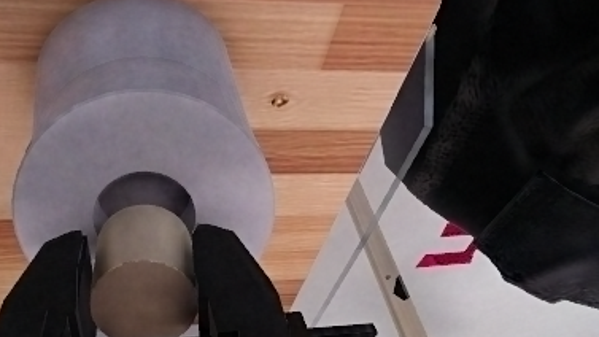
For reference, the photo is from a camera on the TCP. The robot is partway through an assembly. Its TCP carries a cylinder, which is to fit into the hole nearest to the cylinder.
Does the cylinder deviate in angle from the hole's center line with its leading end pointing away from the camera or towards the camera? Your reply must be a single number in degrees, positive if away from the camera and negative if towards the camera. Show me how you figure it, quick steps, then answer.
If it were straight, the cylinder would be seen about 32° from end-on
It's seen about 31° from end-on
Its back end leans 32 - 31 = 1° towards the camera, so its leading end points away from the camera
Answer: 1

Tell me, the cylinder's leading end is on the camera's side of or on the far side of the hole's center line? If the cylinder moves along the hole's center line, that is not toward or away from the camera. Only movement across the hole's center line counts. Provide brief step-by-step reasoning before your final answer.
Leading end at (144, 245), hole at (144, 218)
Gap along the axis ≈ 2.0 mm
Pushed straight in, it lands at (144, 241)
Its miss has a component of 23.5 px away from the camera
Scale that way ≈ 2.92 px/mm
Offset = 23.5 / 2.92 = 8.0 mm
Answer: far side

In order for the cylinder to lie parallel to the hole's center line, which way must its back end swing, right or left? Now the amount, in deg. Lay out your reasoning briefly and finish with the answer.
Leading end at (144, 245)
20 mm back along its center line: (144, 284)
If it were straight, that would be at (144, 285)
The difference has a component of 0.8 px left
At about 3.76 px/mm, that's 0.8 / 3.76 = 0.2 mm
Its back end leans asin(0.2 / 20) = 1° that way, so its leading end points right
Answer: 1 degree right
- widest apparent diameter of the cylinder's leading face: 93 px
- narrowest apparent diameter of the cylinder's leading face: 80 px
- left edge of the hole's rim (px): (92, 219)
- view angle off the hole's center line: 29 degrees
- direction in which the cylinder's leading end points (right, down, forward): [-0.02, -0.49, 0.87]
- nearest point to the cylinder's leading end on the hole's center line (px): (144, 221)
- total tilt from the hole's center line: 1 degree
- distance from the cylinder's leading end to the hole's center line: 8.0 mm
